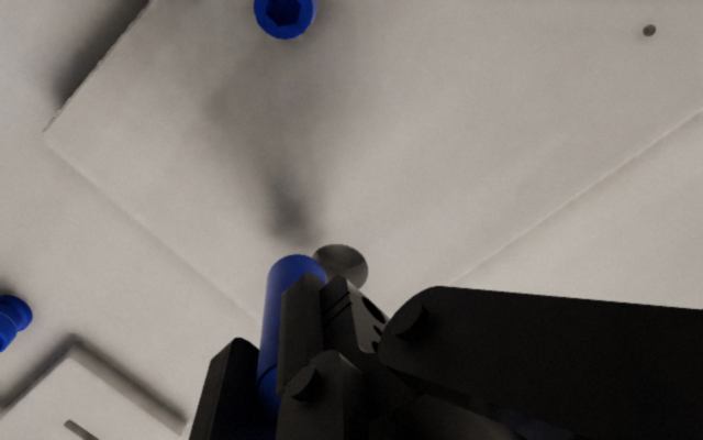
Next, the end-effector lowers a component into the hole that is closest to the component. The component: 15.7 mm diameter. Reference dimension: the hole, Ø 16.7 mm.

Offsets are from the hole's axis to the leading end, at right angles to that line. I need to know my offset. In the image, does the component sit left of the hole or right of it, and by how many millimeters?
Left of it, 10 mm
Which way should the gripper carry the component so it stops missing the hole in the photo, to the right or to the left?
It should carry it to the right.
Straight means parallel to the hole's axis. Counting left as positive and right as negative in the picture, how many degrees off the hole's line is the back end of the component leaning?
-7°
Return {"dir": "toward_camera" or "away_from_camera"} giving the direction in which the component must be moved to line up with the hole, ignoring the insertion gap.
{"dir": "away_from_camera"}
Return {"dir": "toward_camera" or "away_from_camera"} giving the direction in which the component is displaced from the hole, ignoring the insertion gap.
{"dir": "toward_camera"}
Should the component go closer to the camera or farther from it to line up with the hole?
Farther
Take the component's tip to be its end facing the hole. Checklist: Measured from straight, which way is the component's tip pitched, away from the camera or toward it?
The tip is pitched 10° away from the camera.
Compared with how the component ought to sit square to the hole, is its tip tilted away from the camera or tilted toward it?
Away from the camera
